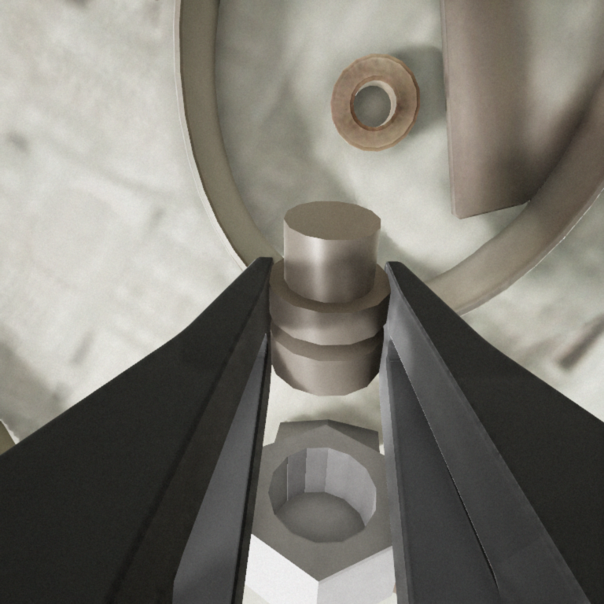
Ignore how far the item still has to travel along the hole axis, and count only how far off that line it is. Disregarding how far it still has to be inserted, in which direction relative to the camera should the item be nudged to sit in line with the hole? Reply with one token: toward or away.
toward
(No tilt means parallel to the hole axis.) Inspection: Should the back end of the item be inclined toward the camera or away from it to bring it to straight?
The back end should be inclined 1.6° away from the camera.
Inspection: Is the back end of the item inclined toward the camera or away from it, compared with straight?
The back end is inclined 1.6° toward the camera.
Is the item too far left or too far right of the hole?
left
